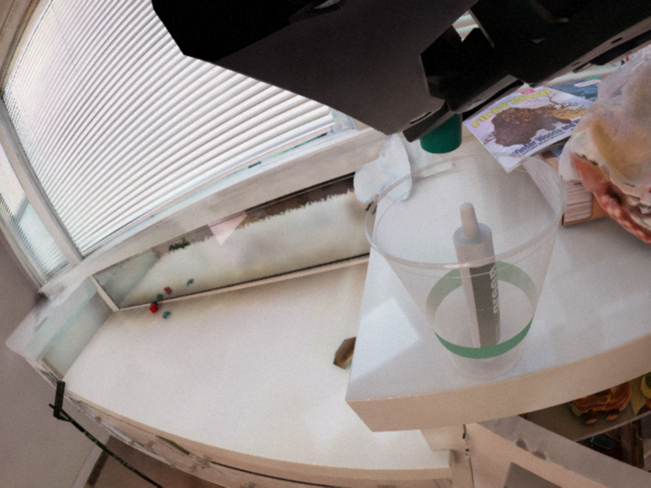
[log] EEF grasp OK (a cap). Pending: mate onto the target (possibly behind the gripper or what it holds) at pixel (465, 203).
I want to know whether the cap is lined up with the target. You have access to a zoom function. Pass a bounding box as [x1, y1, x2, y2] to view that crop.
[390, 90, 520, 220]
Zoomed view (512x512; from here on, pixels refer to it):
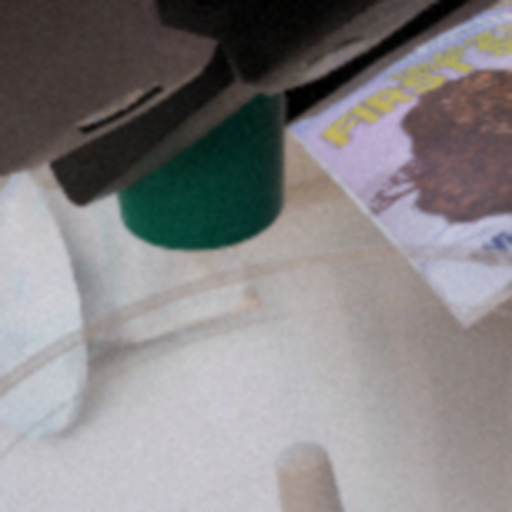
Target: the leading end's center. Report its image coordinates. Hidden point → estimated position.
(204, 207)
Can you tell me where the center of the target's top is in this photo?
(298, 446)
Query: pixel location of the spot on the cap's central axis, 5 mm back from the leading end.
(199, 162)
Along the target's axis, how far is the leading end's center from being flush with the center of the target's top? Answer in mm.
26.4 mm
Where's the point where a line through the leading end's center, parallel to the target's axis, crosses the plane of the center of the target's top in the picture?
(265, 432)
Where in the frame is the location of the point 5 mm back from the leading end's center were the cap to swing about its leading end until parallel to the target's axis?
(189, 160)
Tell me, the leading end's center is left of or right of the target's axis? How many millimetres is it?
Left, 3.1 mm
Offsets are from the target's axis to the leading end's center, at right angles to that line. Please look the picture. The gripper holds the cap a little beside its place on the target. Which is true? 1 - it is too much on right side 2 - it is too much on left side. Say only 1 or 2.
2
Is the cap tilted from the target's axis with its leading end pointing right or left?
Left
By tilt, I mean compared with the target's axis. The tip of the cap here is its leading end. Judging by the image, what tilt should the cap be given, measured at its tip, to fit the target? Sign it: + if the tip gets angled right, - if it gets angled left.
11°
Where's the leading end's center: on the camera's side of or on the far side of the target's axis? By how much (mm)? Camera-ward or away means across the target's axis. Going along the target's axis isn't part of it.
Far side, 4.4 mm
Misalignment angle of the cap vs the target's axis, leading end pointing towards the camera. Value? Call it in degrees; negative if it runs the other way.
-12
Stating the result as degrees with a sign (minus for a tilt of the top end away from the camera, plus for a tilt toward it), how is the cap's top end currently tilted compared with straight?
+12°
